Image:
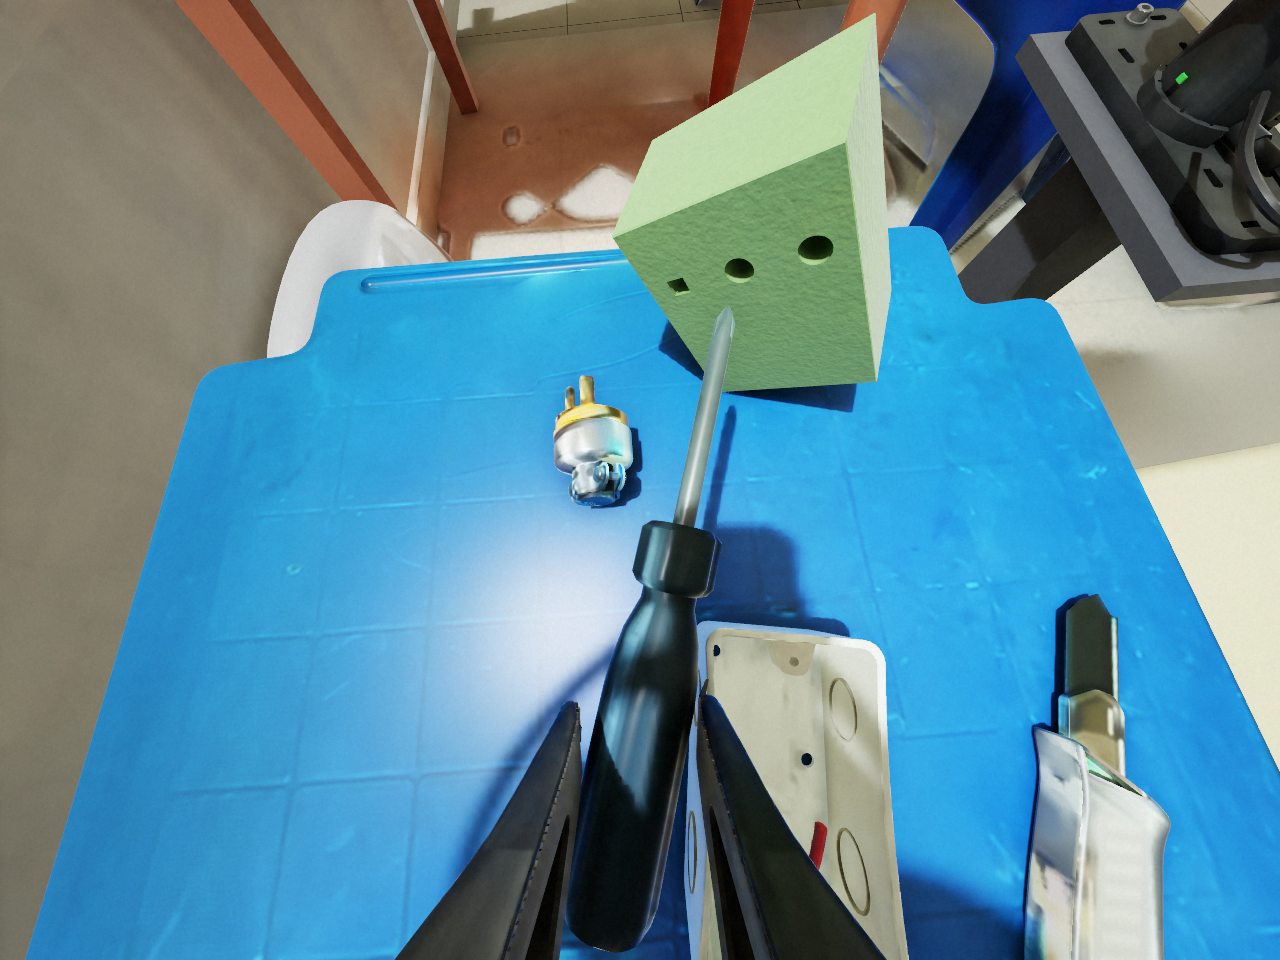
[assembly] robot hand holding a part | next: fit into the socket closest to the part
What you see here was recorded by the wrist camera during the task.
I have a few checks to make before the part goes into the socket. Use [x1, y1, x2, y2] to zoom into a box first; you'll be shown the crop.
[620, 180, 820, 380]
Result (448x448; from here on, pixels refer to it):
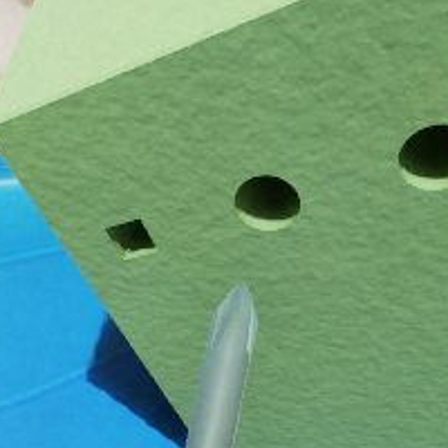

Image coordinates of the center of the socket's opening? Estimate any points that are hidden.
(266, 203)

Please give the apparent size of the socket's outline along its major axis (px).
66 px

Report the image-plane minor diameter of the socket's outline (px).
55 px

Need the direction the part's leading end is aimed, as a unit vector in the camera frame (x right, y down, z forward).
[0.22, -0.96, 0.18]

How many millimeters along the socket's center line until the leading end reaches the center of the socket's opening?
22 mm

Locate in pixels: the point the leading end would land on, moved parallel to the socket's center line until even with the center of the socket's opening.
(278, 163)

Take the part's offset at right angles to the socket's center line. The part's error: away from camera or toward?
Toward the camera.

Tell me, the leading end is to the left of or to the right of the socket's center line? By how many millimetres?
0 mm

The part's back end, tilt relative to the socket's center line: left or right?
Right

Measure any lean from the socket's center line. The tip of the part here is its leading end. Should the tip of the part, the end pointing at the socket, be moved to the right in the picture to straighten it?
Yes

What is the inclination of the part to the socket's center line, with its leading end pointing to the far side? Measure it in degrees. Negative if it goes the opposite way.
-5
